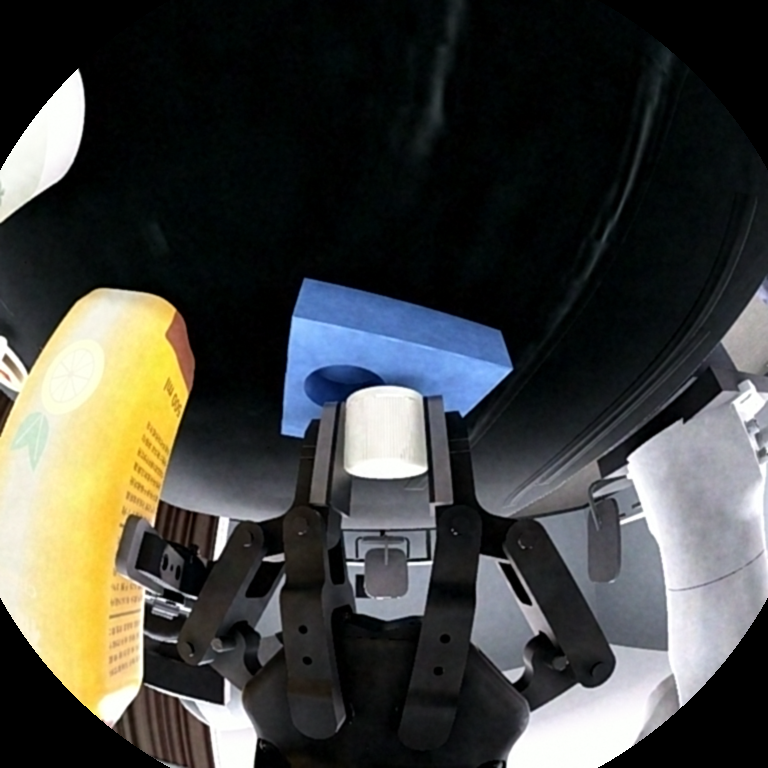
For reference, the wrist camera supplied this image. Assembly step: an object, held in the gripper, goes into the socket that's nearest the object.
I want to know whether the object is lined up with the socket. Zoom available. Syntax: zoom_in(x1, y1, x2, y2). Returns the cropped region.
zoom_in(270, 290, 520, 540)
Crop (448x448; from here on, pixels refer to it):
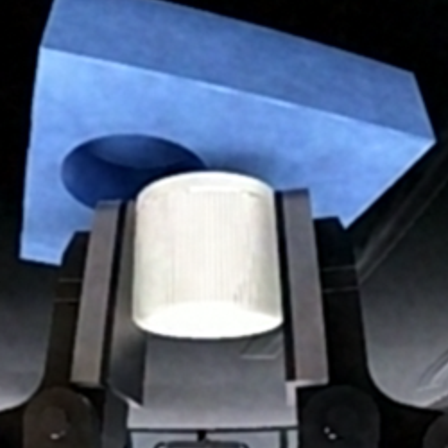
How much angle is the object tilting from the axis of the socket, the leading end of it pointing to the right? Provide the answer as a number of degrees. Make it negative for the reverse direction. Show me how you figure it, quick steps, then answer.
Leading end at (207, 204)
20 mm back along its center line: (208, 298)
If it were straight, that would be at (208, 294)
The difference has a component of 1.3 px to the right
At about 5.24 px/mm, that's 1.3 / 5.24 = 0.2 mm
Its tail end leans asin(0.2 / 20) = 1° that way, so its leading end points to the left
Final answer: -1
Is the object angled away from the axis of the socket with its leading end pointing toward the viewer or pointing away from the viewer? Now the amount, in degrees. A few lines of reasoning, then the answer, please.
Leading end at (207, 204)
20 mm back along its center line: (208, 298)
If it were straight, that would be at (208, 294)
The difference has a component of 5.1 px away from the viewer
At about 1.97 px/mm, that's 5.1 / 1.97 = 2.6 mm
Its tail end leans asin(2.6 / 20) = 7° that way, so its leading end points toward the viewer
Final answer: Toward, 7°
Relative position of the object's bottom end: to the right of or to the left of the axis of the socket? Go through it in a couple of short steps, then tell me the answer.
Leading end at (207, 204), socket at (135, 181)
Gap along the axis ≈ 5.5 mm
Pushed straight in, it lands at (207, 182)
Its miss has a component of 72.3 px to the right
Scale that way ≈ 4.72 px/mm
Offset = 72.3 / 4.72 = 15.3 mm
Final answer: Right
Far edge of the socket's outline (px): (137, 219)
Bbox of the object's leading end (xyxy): [137, 171, 277, 229]
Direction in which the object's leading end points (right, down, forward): [-0.01, -0.88, 0.47]
